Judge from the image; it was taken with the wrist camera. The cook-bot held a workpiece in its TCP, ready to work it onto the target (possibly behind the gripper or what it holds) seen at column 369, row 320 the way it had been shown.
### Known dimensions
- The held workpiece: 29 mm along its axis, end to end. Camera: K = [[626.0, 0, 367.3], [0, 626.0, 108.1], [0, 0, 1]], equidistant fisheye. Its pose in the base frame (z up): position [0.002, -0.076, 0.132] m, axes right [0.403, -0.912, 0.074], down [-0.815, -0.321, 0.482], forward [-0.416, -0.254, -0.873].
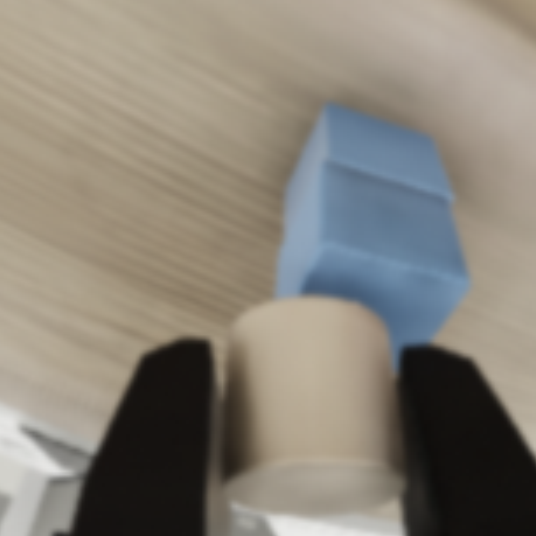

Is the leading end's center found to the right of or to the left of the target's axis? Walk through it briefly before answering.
Leading end at [308, 339], target at [369, 320]
Gap along the axis ≈ 4.6 mm
Pushed straight on, it lands at [307, 320]
Its miss has a component of 61.2 px left
Scale that way ≈ 5.43 px/mm
Offset = 61.2 / 5.43 = 11.3 mm
=> left

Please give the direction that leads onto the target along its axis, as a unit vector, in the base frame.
[0.00, 0.00, -1.00]

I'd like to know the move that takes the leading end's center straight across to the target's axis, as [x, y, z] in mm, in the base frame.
[4.0, -10.6, 0.0]

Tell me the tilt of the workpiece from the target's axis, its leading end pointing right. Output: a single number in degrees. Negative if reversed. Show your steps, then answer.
Leading end at [308, 339]
20 mm back along its center line: [312, 441]
If it were straight, that would be at [309, 433]
The difference has a component of 2.2 px right
At about 6.3 px/mm, that's 2.2 / 6.3 = 0.3 mm
Its back end leans asin(0.3 / 20) = 1° that way, so its leading end points left
=> -1

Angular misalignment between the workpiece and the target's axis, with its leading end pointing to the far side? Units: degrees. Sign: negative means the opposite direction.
-8

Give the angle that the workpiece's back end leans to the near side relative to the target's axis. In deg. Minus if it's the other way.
-8

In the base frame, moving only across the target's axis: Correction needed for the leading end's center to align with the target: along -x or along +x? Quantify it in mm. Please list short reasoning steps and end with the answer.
Move right ≈ 11.3 mm, along [0.41, -0.91, 0.00]
Move to the far side ≈ 0.7 mm, along [-0.91, -0.41, 0.00]
x: 11.3 × 0.41 + 0.7 × -0.91 = 4.0 mm
=> +x, 4.0 mm

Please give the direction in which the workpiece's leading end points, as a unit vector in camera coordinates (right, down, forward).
[-0.09, -0.60, 0.79]

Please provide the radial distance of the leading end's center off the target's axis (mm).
11.3 mm
